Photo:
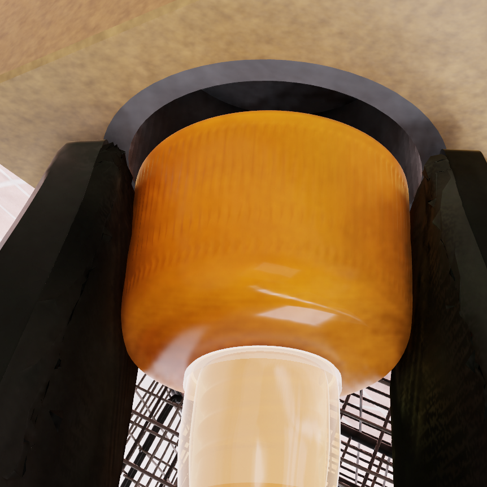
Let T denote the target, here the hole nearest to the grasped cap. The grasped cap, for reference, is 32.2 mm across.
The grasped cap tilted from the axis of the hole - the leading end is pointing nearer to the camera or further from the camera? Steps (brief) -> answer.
If it were straight, the grasped cap would be seen about 57° from end-on
It's seen about 54° from end-on
Its tail end leans 57 - 54 = 3° nearer to the camera, so its leading end points further from the camera
Answer: further
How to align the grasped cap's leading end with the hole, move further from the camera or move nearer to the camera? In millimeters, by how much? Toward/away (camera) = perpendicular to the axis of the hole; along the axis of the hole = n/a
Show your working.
Leading end at [272, 193], hole at [274, 178]
Gap along the axis ≈ 4.4 mm
Pushed straight in, it lands at [274, 163]
Its miss has a component of 15.3 px nearer to the camera
Scale that way ≈ 4.54 px/mm
Offset = 15.3 / 4.54 = 3.4 mm
Answer: 3.4 mm further
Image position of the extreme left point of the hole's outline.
[129, 169]
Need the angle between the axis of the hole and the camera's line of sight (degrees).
56
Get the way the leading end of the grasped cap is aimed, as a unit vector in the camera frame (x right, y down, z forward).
[0.04, -0.75, 0.66]
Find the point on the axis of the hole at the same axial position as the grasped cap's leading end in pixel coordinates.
[272, 208]
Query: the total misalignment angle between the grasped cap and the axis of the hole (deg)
3
